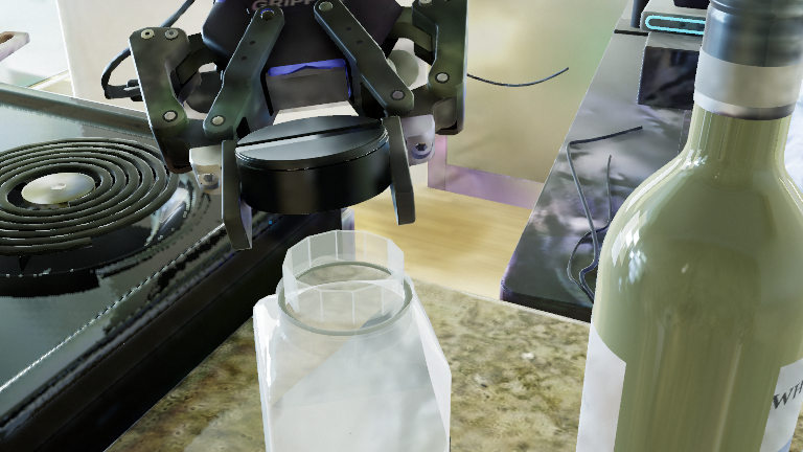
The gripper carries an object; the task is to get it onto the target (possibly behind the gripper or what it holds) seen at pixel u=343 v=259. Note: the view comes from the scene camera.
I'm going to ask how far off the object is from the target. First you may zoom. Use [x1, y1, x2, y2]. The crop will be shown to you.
[100, 30, 460, 390]
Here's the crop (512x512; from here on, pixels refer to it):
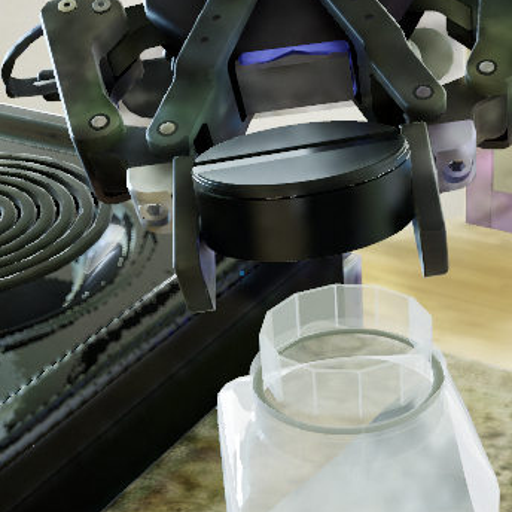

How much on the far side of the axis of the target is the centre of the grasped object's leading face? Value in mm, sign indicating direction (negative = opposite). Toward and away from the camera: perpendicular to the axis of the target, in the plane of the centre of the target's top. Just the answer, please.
-12.1

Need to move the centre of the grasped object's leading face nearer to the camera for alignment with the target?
No

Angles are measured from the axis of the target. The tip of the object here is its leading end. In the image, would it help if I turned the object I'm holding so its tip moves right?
No

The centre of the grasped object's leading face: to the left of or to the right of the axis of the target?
Left

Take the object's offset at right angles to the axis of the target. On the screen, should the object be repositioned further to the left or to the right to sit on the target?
It should be repositioned further to the right.

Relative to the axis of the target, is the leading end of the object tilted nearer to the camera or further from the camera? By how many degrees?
Nearer, 7°

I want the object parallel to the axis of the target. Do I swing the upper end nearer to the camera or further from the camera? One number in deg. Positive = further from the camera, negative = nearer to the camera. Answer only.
-7

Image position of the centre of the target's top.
(346, 325)

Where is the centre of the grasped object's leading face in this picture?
(310, 222)

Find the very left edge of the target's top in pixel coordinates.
(258, 330)

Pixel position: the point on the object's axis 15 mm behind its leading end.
(302, 167)

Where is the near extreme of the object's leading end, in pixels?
(309, 260)

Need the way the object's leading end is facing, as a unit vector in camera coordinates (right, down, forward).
[0.11, 0.92, 0.38]

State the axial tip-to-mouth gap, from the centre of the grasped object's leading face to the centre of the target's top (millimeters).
39.0 mm

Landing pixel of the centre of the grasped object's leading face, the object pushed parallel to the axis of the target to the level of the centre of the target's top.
(317, 350)
